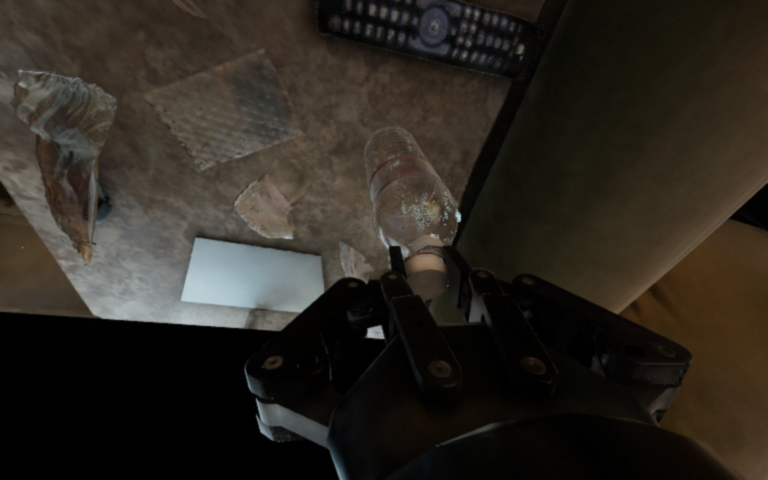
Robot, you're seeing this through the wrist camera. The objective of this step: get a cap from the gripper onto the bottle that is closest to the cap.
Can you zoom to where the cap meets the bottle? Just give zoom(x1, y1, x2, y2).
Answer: zoom(360, 210, 460, 310)
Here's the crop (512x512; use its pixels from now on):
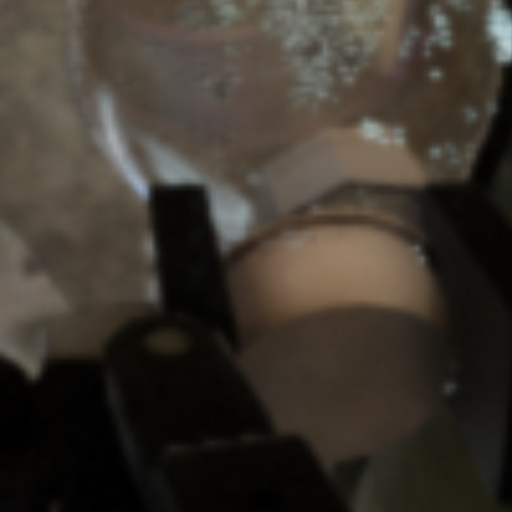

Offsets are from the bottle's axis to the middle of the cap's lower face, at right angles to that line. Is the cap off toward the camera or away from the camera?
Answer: toward the camera

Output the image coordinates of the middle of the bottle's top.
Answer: (355, 253)

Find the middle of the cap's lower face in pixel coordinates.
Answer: (316, 301)

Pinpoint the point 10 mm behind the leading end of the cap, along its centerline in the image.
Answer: (335, 363)

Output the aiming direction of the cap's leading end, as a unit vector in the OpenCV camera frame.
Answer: [-0.11, -0.62, 0.78]

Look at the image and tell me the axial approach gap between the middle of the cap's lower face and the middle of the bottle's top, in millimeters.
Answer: 11.5

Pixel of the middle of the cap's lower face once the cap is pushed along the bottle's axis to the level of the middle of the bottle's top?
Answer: (296, 237)

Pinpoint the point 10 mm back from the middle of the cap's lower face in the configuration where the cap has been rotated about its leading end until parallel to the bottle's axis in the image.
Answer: (336, 362)
